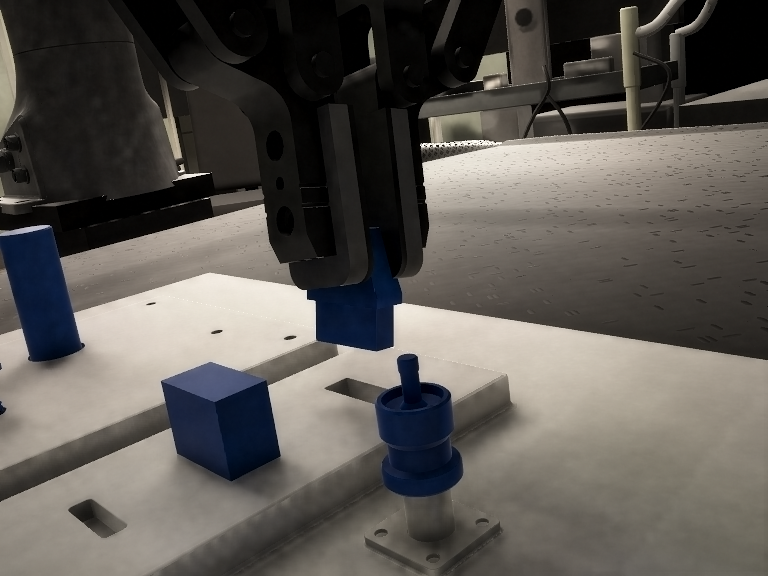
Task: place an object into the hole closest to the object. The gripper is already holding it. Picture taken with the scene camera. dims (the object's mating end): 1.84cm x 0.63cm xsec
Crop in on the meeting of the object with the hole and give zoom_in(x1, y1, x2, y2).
zoom_in(270, 250, 460, 440)
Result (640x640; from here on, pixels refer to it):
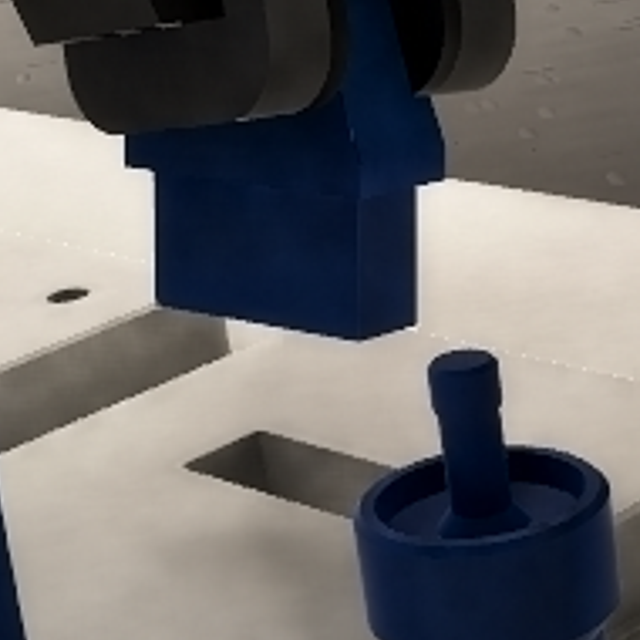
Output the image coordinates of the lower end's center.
(283, 314)
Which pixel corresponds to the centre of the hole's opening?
(308, 472)
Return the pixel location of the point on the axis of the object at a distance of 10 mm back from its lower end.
(282, 171)
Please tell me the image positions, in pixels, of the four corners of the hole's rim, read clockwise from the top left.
(179, 465), (259, 428), (444, 480), (364, 522)
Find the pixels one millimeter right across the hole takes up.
14.4
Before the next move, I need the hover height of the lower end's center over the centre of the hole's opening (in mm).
12 mm
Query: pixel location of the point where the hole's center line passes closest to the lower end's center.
(284, 315)
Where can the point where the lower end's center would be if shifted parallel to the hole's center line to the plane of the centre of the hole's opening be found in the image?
(307, 471)
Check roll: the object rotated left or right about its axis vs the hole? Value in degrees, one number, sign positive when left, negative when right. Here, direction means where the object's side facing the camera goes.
-9
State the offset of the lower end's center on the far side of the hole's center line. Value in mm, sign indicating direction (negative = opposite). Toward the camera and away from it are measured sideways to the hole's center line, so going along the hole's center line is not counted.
0
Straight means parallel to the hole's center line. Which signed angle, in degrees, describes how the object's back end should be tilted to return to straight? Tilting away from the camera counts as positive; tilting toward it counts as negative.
-6°
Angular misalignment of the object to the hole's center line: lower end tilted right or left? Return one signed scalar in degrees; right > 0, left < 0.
-8
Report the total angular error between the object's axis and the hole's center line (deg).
10°
